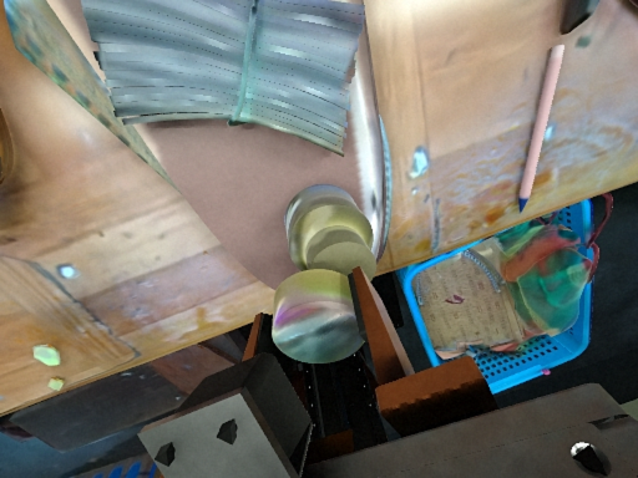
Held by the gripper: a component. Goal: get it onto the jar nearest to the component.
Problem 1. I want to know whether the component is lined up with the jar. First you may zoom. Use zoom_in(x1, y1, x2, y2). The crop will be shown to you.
zoom_in(170, 170, 390, 390)
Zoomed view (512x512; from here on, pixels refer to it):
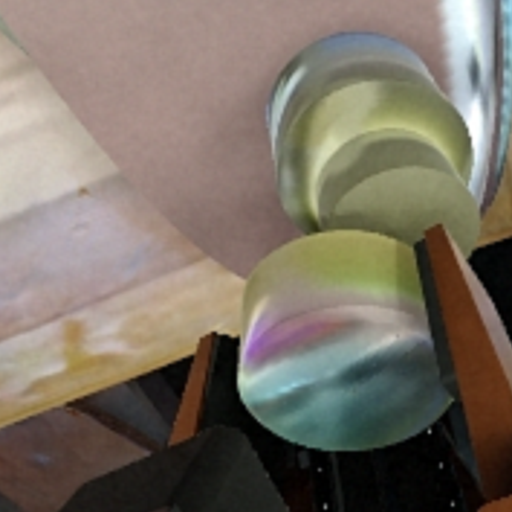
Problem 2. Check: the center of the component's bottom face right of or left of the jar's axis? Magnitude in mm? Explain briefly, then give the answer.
Leading end at (344, 307), jar at (402, 235)
Gap along the axis ≈ 8.1 mm
Pushed straight on, it lands at (339, 286)
Its miss has a component of 74.9 px left
Scale that way ≈ 4.11 px/mm
Offset = 74.9 / 4.11 = 18.2 mm
So: Left, 18.2 mm
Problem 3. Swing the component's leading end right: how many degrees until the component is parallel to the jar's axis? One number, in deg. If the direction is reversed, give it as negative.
-6
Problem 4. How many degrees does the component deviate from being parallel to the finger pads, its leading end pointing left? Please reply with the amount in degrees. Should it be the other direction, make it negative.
0
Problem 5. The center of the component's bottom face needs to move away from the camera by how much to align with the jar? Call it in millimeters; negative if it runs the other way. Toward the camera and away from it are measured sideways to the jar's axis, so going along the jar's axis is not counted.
-8.9
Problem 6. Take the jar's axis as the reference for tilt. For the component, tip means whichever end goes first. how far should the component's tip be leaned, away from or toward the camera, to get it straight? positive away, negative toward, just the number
+6°
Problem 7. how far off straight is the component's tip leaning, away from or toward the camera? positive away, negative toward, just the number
-6°
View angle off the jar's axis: 37°
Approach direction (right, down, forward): [-0.15, -0.45, 0.88]
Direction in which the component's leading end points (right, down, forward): [-0.08, -0.56, 0.82]
